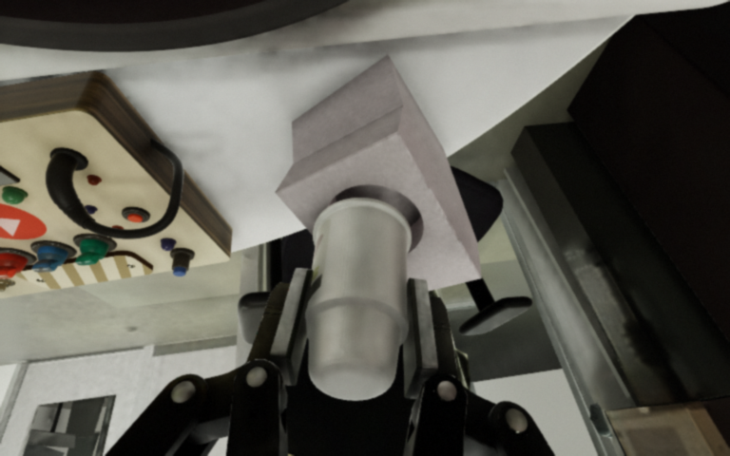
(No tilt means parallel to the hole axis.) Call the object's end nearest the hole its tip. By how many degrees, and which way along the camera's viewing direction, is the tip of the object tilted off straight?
2° away from the camera

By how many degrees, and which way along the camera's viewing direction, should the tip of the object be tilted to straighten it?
2° toward the camera

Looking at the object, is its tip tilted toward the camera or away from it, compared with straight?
away

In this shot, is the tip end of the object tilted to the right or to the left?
It's tilted to the left.

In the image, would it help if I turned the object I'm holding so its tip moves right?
Yes

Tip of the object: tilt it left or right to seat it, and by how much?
Right by 7°

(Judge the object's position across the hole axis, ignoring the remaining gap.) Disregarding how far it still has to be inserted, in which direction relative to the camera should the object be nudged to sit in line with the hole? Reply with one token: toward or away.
toward

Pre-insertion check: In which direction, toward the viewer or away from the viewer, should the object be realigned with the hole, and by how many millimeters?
Toward the viewer, 2.9 mm

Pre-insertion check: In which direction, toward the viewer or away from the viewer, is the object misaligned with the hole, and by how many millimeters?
Away from the viewer, 2.9 mm

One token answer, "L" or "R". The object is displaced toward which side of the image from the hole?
L

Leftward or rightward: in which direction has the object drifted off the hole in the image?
Leftward
